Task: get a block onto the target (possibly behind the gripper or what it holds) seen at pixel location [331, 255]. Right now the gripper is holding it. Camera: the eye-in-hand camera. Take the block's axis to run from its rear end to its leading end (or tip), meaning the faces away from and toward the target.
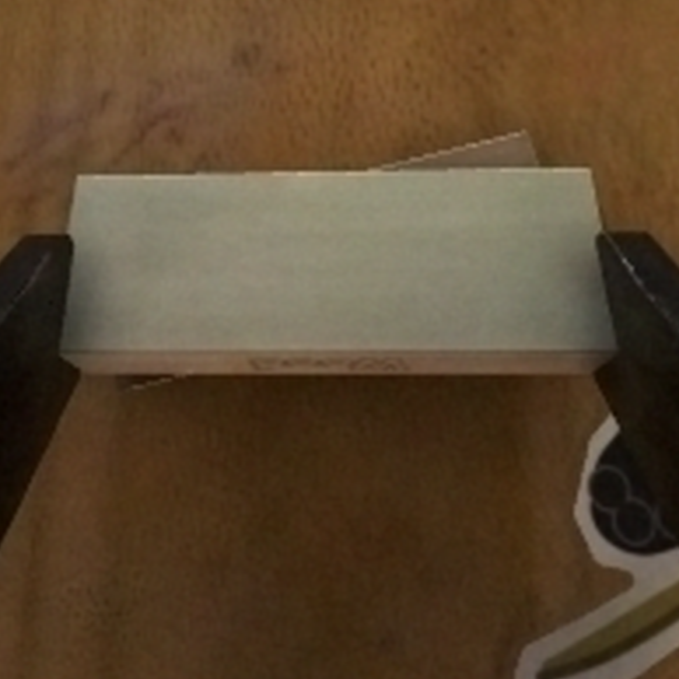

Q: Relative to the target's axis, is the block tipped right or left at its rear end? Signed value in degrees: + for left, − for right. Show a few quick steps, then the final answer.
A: Leading end at (331, 286)
10 mm back along its center line: (329, 266)
If it were straight, that would be at (331, 281)
The difference has a component of 1.2 px left
At about 7.11 px/mm, that's 1.2 / 7.11 = 0.2 mm
Its rear end leans asin(0.2 / 10) = 1° that way, so its leading end points right
Answer: +1

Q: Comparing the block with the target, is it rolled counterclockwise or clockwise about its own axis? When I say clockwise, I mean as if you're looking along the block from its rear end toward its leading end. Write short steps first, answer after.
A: Across its leading end, its midline runs from (91, 288) to (581, 284)
Matched to the target, that would run from (89, 346) to (564, 227)
So it's rolled about 14° clockwise
Answer: Clockwise

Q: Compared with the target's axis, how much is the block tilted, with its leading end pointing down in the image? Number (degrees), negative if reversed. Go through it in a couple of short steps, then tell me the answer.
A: Leading end at (331, 286)
10 mm back along its center line: (329, 266)
If it were straight, that would be at (331, 281)
The difference has a component of 14.7 px up in the image
At about 7.34 px/mm, that's 14.7 / 7.34 = 2.0 mm
Its rear end leans asin(2.0 / 10) = 12° that way, so its leading end points down in the image
Answer: +12

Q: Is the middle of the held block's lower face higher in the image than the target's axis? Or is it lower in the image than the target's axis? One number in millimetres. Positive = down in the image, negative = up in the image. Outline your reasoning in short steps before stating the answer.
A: Leading end at (331, 286), target at (331, 255)
Gap along the axis ≈ 6.6 mm
Pushed straight on, it lands at (332, 289)
Its miss has a component of 33.7 px down in the image
Scale that way ≈ 6.39 px/mm
Offset = 33.7 / 6.39 = 5.3 mm
Answer: +5.3
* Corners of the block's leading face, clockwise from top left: (103, 210), (567, 204), (598, 374), (78, 374)
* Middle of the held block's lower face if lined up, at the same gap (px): (330, 250)
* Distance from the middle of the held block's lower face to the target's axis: 5.3 mm
